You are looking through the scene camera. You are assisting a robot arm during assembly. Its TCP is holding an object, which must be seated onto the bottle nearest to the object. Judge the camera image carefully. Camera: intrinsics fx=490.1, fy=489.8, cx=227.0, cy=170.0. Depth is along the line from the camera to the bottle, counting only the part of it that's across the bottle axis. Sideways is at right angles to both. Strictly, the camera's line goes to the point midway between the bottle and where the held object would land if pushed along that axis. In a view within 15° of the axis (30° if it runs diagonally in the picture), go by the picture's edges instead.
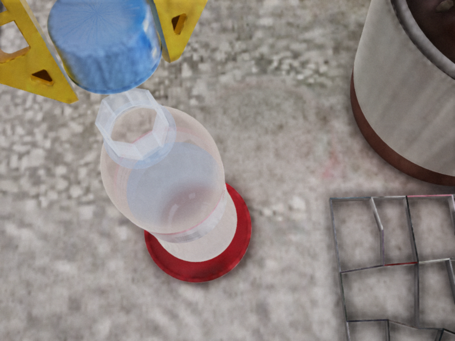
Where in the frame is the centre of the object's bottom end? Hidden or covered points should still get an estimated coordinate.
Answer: [114, 55]
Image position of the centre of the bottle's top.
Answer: [128, 115]
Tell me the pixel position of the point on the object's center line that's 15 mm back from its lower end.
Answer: [101, 22]
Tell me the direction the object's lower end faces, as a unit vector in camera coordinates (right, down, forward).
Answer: [0.06, 0.46, 0.89]
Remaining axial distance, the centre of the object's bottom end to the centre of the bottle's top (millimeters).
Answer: 35 mm
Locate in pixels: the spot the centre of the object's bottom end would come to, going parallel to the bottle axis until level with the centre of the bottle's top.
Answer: [140, 102]
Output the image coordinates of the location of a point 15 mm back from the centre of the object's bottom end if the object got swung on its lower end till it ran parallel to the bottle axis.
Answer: [99, 29]
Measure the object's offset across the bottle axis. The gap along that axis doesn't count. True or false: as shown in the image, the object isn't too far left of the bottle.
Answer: True
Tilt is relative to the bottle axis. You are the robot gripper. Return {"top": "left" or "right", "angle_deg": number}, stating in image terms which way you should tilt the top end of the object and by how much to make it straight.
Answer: {"top": "left", "angle_deg": 6}
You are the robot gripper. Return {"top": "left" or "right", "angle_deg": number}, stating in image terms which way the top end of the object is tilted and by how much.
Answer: {"top": "right", "angle_deg": 6}
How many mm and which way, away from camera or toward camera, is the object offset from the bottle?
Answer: 2 mm away from the camera.
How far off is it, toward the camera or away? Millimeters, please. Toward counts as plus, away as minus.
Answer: -2 mm
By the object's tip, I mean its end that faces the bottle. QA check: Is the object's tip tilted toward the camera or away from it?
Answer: The tip is tilted 7° toward the camera.
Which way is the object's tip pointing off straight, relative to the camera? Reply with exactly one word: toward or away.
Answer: toward
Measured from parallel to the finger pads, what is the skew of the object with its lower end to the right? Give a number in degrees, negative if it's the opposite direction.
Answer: 0
